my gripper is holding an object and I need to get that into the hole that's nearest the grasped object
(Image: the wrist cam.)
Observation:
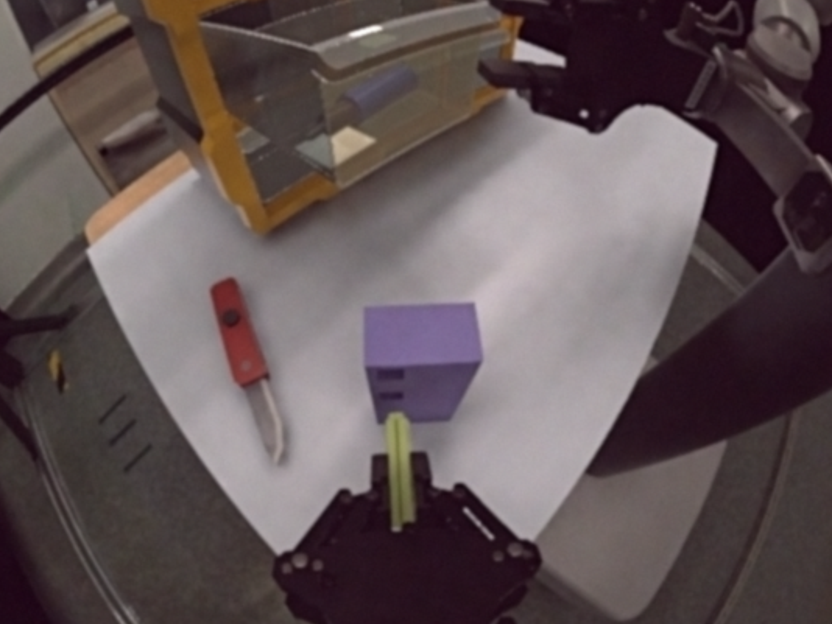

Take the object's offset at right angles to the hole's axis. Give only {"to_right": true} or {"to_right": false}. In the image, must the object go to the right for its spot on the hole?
{"to_right": false}
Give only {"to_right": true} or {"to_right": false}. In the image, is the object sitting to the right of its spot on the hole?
{"to_right": true}
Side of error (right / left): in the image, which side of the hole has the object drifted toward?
Right
